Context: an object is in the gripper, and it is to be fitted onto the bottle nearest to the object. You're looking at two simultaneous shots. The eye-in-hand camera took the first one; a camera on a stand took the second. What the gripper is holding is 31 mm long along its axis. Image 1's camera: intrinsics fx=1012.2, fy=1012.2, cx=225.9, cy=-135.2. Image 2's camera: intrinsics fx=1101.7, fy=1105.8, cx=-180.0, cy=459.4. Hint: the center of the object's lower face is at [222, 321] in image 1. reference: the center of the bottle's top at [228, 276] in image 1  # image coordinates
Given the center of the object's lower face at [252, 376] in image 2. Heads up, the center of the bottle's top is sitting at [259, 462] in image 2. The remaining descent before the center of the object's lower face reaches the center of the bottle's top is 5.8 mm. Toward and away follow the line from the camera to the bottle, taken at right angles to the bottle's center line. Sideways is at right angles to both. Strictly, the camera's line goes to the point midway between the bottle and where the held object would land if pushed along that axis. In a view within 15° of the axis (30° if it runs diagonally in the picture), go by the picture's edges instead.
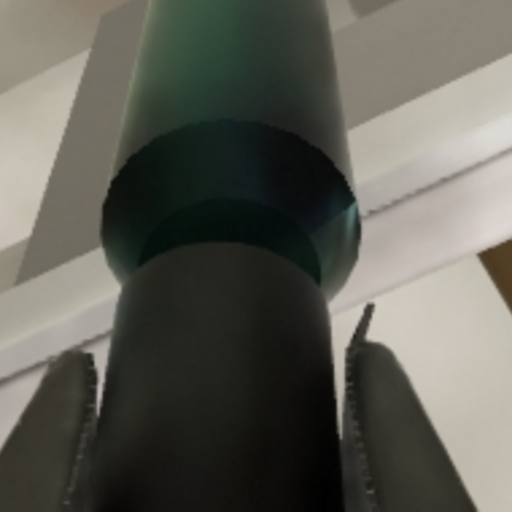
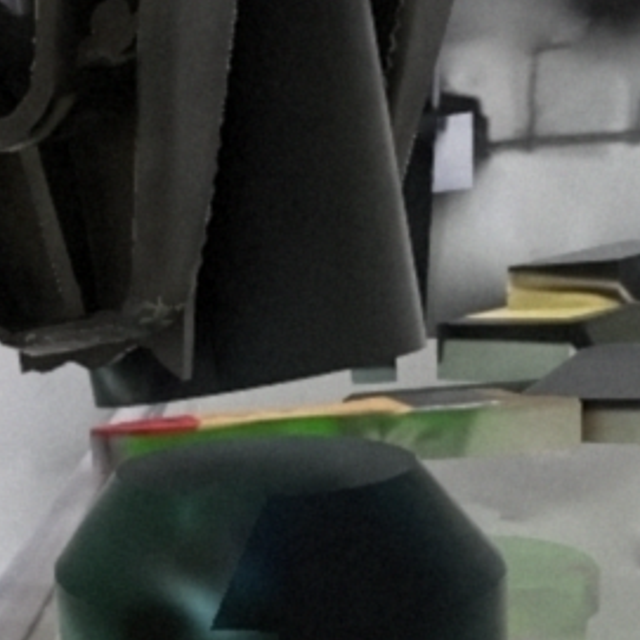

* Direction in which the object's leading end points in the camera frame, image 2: [0.21, 0.98, 0.07]
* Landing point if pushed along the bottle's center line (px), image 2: [256, 460]

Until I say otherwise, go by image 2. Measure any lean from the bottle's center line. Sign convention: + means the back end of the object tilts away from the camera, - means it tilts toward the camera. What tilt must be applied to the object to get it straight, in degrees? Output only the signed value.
-4

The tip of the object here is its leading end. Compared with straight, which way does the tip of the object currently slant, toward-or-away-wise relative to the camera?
Toward the camera
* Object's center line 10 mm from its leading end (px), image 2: [225, 229]

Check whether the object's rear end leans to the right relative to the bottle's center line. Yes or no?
No

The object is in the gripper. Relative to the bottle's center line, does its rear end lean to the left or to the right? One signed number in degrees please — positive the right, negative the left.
-7
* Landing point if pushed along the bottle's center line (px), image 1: [224, 279]
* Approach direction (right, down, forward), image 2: [0.12, 0.98, 0.18]
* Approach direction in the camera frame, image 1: [0.03, -0.30, 0.95]
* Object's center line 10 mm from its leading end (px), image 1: [218, 415]

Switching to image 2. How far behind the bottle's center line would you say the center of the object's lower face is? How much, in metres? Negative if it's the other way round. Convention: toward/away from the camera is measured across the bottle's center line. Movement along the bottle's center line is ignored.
+0.0006
